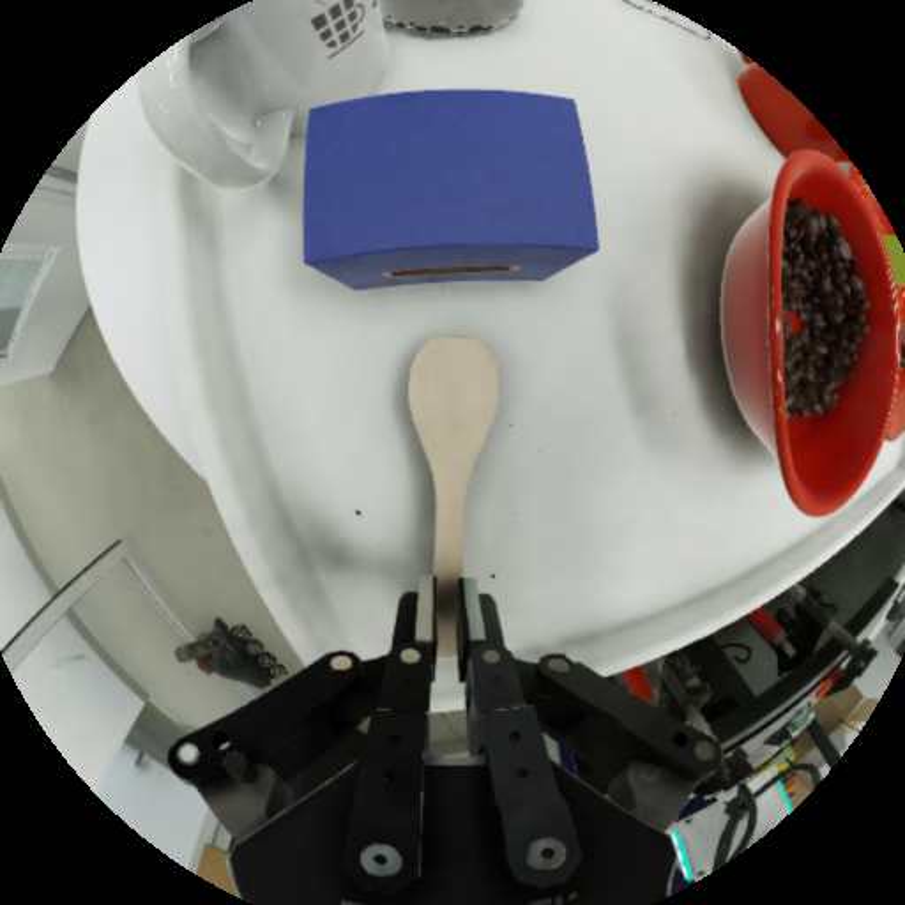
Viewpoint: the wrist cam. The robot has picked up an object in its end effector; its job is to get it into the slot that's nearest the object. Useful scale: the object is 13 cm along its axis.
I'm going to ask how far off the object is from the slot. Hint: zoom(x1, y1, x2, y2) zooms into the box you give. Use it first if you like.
zoom(200, 150, 640, 590)
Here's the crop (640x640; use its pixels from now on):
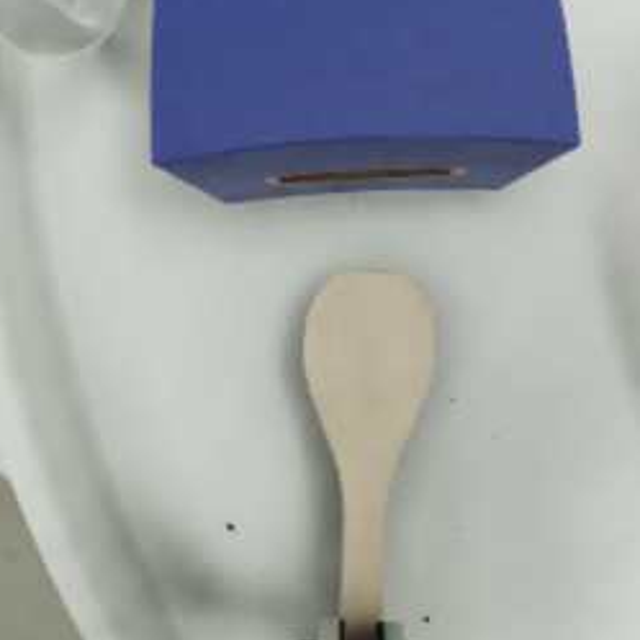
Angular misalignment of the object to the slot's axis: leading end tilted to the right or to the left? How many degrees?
5 deg right
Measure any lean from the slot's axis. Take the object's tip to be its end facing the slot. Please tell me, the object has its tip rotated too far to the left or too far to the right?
Too far to the right.
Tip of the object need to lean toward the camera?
Yes
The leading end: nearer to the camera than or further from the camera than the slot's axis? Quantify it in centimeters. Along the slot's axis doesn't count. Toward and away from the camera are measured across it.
Hard to tell from this view: somewhere between 0.30 cm further and 1.40 cm further. A closer look or another angle would help.
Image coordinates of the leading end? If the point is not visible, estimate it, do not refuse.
(372, 269)
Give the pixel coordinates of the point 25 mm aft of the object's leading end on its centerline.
(368, 378)
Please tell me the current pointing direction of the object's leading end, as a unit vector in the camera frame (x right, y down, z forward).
[0.03, -0.98, -0.18]
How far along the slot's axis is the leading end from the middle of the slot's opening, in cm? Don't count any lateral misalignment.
1.97 cm
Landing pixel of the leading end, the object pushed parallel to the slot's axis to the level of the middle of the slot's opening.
(367, 185)
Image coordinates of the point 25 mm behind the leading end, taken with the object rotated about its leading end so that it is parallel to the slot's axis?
(378, 376)
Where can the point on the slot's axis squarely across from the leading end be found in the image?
(372, 268)
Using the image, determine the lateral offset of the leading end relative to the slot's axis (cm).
1.17
